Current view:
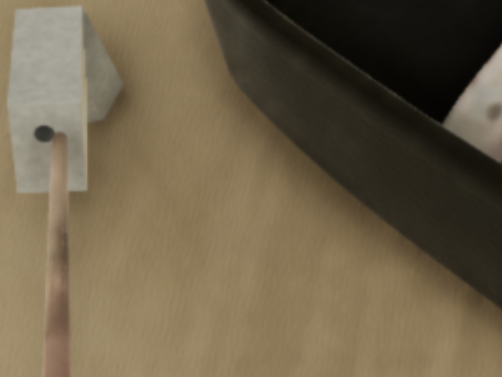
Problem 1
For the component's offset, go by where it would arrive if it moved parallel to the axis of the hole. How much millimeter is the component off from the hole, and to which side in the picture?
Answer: 3.9 mm to the right
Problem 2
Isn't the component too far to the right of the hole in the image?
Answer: Yes
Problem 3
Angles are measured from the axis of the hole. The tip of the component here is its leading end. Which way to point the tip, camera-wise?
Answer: Toward the camera.
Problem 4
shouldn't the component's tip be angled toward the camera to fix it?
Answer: yes
